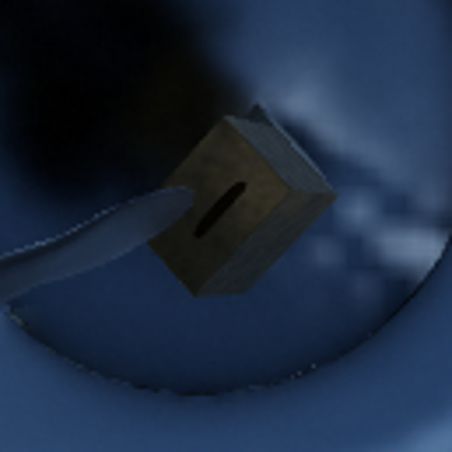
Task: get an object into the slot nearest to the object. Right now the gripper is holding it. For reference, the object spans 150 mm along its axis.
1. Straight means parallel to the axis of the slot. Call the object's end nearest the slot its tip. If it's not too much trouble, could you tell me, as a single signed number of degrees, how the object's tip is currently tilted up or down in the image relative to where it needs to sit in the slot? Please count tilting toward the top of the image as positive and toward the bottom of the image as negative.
+8°
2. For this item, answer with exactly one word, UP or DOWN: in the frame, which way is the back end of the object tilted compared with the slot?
DOWN
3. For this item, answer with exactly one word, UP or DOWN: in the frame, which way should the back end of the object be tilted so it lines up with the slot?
UP
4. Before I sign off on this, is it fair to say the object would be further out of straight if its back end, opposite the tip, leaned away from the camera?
No
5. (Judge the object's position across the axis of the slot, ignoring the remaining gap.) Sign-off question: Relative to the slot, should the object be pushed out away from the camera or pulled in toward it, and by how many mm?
Out away from the camera, 1.7 mm
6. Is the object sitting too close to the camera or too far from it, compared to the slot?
Too close
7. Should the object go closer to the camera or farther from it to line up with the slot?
Farther
